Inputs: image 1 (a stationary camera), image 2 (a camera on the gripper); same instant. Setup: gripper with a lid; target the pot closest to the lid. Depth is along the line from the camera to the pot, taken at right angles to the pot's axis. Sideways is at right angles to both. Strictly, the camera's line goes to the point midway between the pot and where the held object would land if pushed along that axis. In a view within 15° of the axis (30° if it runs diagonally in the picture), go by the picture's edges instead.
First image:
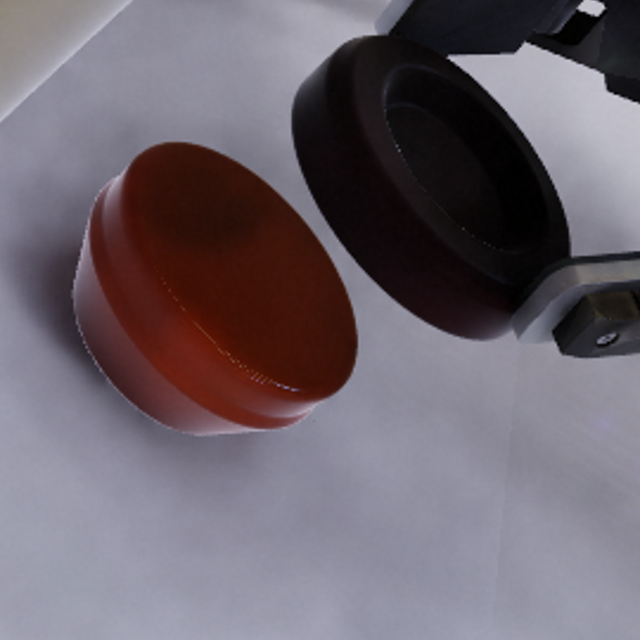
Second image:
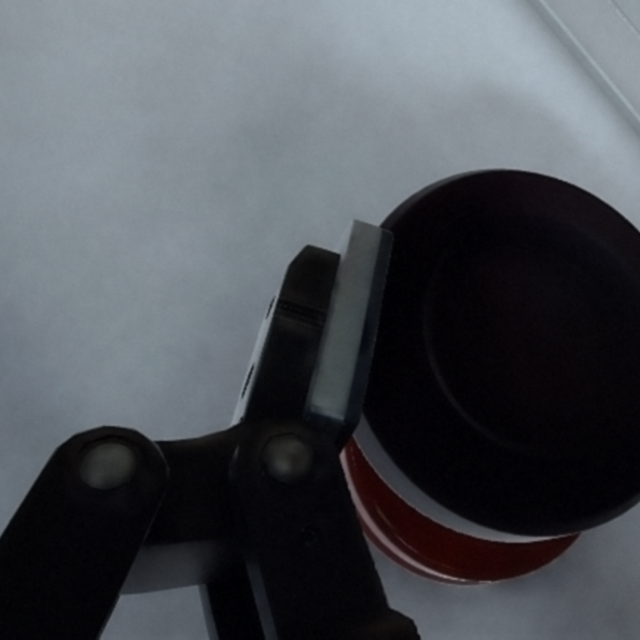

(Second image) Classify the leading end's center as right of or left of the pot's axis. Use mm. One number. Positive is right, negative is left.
-13.2
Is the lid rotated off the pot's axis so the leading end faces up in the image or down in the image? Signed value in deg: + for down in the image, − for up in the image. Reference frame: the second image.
-1
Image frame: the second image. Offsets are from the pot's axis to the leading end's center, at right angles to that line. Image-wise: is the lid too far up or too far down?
Too far up
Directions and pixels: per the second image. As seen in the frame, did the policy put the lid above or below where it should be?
Above
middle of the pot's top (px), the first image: (247, 265)
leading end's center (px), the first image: (406, 206)
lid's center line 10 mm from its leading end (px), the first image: (441, 178)
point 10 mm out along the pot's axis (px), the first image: (278, 238)
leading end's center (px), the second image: (506, 357)
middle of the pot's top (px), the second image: (487, 427)
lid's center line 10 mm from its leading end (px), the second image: (528, 341)
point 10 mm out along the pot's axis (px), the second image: (505, 416)
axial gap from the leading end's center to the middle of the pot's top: 41.3 mm
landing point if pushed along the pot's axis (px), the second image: (433, 412)
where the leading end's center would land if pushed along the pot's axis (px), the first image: (271, 318)
